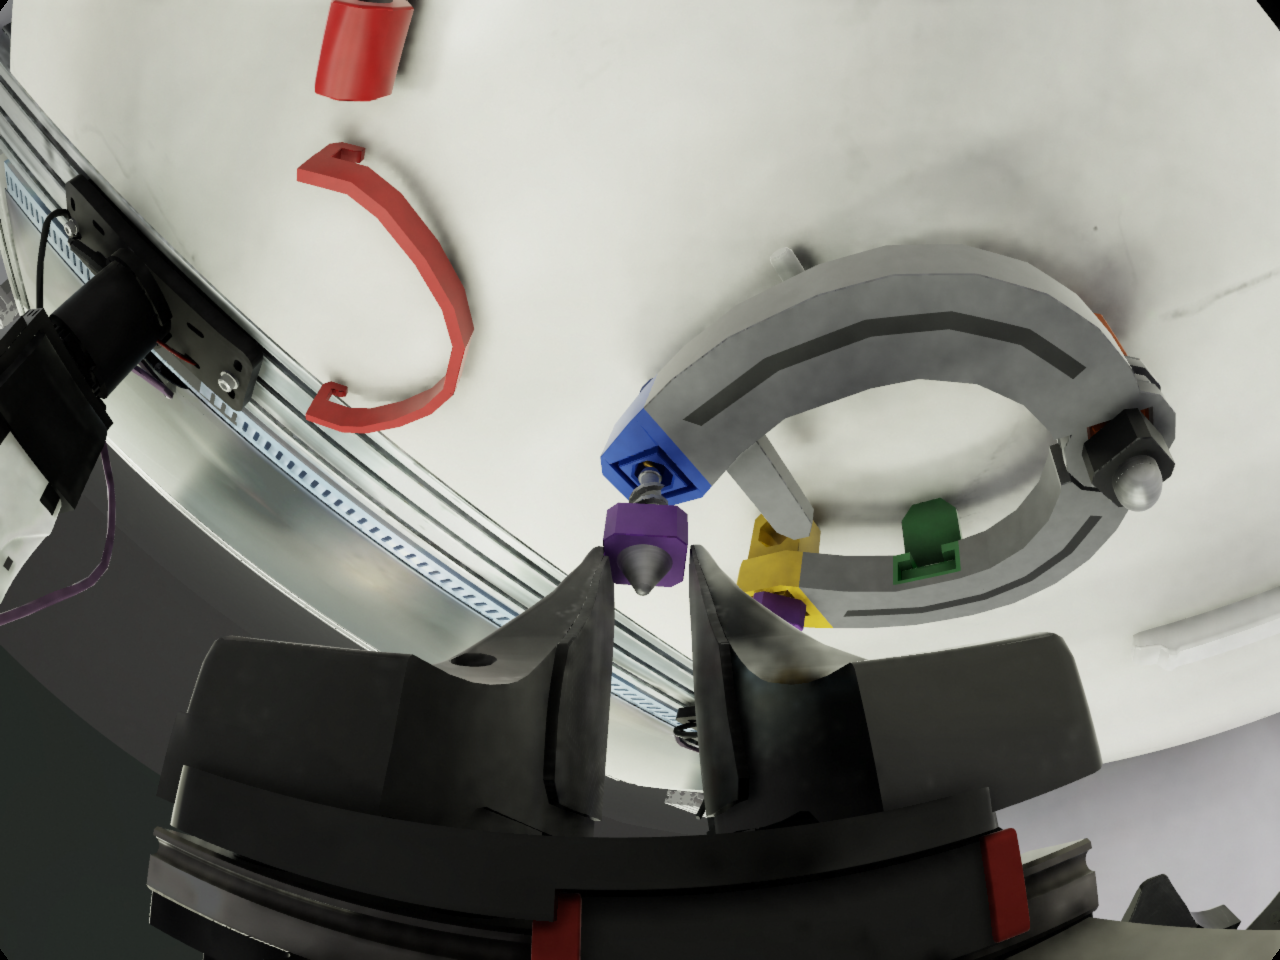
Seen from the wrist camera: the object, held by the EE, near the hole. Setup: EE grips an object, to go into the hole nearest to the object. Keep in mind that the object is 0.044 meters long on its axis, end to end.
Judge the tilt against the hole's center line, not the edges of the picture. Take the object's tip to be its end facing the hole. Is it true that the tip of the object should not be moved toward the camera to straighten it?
No

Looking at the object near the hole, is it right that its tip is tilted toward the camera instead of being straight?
No

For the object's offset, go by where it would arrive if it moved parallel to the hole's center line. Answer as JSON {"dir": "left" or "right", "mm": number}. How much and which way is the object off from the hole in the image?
{"dir": "left", "mm": 1.1}

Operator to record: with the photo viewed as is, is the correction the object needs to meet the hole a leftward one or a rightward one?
Rightward

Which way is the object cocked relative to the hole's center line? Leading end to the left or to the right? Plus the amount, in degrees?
11° left

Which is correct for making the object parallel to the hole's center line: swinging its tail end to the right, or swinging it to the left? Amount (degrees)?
11° left

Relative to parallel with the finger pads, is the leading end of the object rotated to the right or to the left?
Right

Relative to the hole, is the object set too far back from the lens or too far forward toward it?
Too far forward toward the lens, 3.8 mm.

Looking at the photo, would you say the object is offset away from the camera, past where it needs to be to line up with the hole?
No
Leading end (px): (650, 472)
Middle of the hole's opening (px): (652, 476)
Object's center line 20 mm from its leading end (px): (647, 521)
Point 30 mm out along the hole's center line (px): (624, 556)
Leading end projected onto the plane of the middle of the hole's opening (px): (652, 467)
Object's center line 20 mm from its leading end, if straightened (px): (631, 525)
